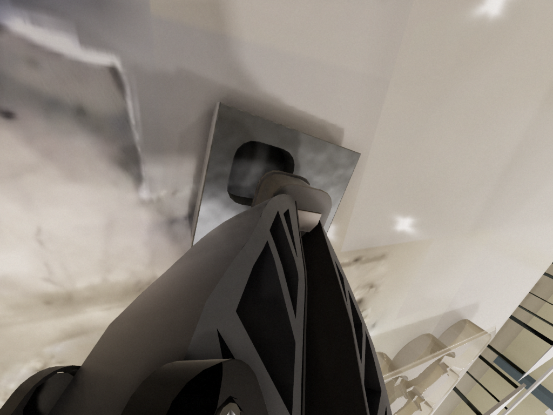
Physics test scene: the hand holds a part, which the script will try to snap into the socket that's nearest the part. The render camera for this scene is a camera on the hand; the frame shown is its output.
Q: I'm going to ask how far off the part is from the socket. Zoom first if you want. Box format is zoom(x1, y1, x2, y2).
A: zoom(180, 90, 330, 240)
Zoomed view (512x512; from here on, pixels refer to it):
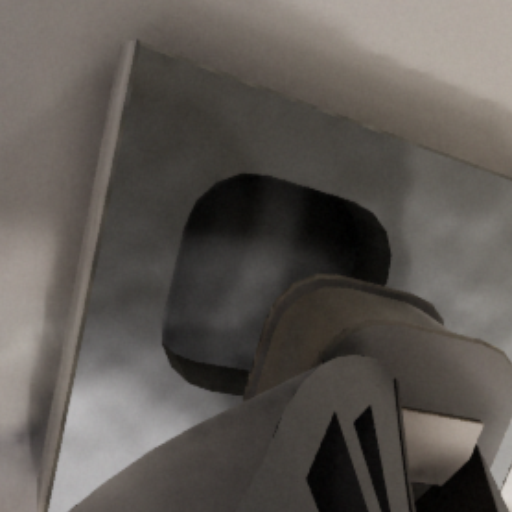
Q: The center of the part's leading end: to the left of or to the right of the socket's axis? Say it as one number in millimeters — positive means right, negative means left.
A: 6
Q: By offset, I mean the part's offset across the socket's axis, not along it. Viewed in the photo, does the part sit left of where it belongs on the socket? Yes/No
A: No
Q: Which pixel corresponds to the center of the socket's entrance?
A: x=280, y=298
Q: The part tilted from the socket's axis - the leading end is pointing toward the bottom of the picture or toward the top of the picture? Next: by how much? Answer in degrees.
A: 0.2° up
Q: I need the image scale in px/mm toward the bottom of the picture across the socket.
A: 6.7
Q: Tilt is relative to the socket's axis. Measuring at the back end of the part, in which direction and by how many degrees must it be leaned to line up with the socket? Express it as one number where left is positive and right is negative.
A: -2.7°
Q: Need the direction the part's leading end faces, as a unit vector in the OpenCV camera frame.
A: [-0.32, -0.41, 0.86]
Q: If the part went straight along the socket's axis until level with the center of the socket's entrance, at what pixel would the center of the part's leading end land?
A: x=317, y=349
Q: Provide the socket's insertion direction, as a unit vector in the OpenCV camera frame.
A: [-0.36, -0.40, 0.84]
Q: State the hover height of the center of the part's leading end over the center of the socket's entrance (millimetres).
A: 11
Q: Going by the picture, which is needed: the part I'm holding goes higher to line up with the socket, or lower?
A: higher
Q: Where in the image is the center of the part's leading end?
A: x=344, y=376
